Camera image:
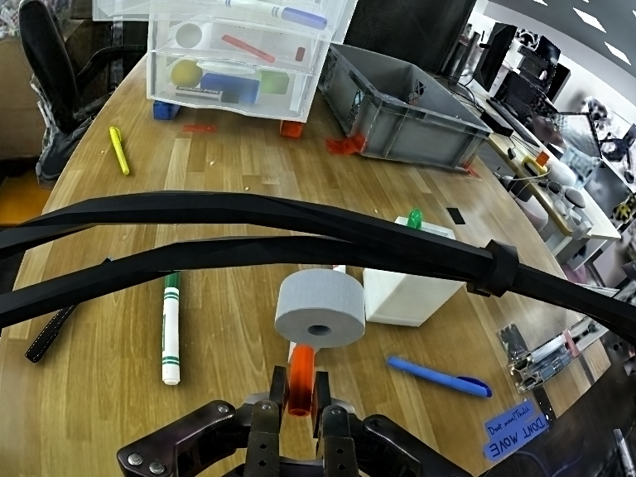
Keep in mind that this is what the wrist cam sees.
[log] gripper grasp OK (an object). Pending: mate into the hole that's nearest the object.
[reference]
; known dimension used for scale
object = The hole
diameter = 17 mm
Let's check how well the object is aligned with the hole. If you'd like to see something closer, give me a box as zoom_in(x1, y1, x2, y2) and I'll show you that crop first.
zoom_in(250, 280, 400, 430)
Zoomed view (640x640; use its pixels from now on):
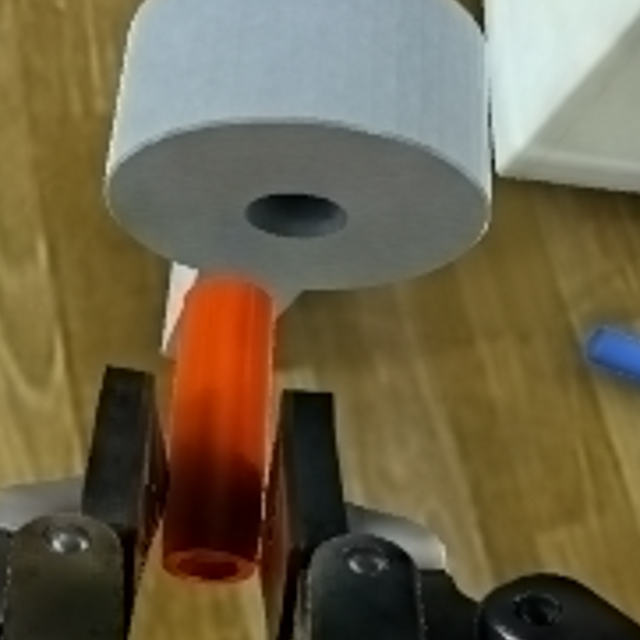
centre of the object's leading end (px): x=228, y=303
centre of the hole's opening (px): x=296, y=216
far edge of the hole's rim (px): x=293, y=238
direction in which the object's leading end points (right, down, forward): [0.03, -0.57, 0.82]
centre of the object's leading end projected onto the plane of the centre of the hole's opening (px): x=237, y=212
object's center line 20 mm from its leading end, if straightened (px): x=217, y=421
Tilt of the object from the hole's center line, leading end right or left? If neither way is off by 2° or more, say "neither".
neither
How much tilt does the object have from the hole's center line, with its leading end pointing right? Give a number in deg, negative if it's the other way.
-1
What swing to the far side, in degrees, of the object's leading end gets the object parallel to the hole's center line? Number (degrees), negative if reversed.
-12
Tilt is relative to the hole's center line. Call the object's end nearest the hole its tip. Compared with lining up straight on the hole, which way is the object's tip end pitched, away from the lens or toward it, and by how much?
Away from the lens, 12°
